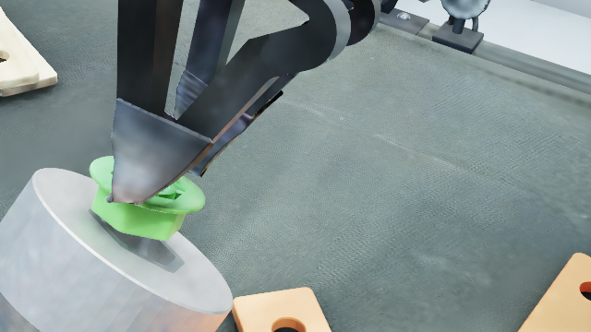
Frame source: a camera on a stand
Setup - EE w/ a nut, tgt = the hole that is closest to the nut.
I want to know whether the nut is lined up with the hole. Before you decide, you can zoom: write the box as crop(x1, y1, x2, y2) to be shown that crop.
crop(10, 112, 230, 332)
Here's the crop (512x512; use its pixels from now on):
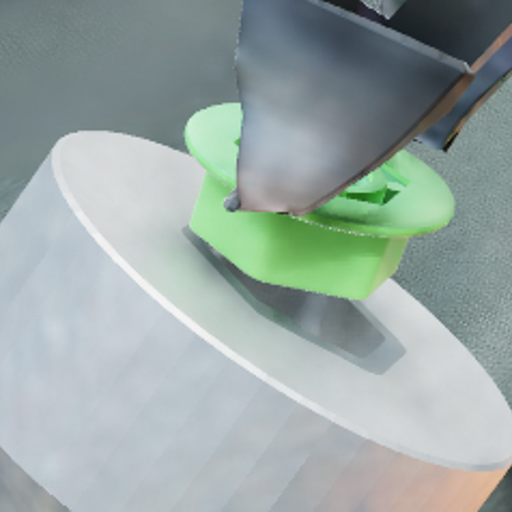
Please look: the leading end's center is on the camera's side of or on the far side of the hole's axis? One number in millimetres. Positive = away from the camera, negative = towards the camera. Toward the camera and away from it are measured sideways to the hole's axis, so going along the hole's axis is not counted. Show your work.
Leading end at [294, 249], hole at [297, 291]
Gap along the axis ≈ 5.9 mm
Pushed straight in, it lands at [267, 286]
Its miss has a component of 11.9 px towards the camera
Scale that way ≈ 2.19 px/mm
Offset = 11.9 / 2.19 = 5.4 mm
Answer: -5.4
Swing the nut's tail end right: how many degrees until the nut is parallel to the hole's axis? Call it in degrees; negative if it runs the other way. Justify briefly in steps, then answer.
Leading end at [294, 249]
10 mm back along its center line: [318, 178]
If it were straight, that would be at [339, 186]
The difference has a component of 21.3 px left
At about 8.03 px/mm, that's 21.3 / 8.03 = 2.7 mm
Its tail end leans asin(2.7 / 10) = 16° that way, so its leading end points right
Answer: 16
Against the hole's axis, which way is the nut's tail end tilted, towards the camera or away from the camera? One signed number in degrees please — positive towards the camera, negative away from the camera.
8
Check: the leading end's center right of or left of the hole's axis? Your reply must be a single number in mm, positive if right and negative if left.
-3.4
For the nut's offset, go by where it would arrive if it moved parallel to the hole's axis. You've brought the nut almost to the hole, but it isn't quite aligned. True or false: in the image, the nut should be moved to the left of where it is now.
False
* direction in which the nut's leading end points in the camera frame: [-0.35, 0.90, 0.27]
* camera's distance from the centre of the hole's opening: 27.8 cm
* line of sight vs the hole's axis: 74°
